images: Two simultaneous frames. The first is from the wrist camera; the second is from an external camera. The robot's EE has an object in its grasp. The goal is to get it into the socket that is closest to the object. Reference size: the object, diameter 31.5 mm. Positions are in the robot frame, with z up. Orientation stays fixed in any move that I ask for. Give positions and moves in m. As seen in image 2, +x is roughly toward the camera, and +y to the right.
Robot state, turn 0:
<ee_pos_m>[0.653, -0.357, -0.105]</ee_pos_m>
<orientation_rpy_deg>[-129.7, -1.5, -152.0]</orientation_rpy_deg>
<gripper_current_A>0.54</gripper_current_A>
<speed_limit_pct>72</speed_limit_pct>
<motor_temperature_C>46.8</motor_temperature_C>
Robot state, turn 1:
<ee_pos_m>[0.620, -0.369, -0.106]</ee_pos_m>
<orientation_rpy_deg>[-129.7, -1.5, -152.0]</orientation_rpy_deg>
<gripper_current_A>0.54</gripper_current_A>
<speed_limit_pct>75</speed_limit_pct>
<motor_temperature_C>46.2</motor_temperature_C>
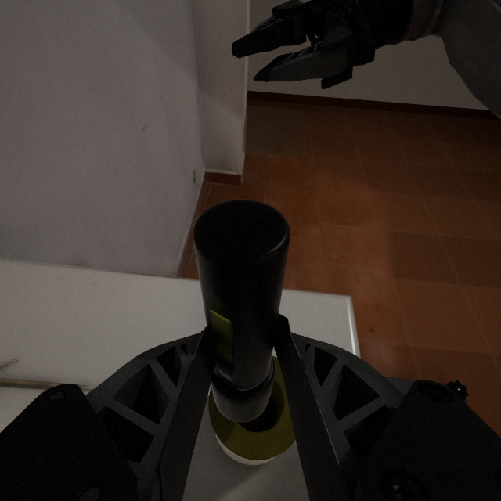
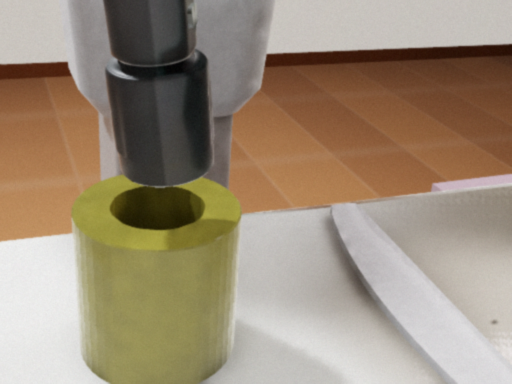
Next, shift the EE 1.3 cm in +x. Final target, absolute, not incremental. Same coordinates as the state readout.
[0.633, -0.369, -0.106]

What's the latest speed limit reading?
75%

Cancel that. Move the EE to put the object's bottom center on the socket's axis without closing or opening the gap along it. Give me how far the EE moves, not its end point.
[-0.009, -0.005, 0.000]
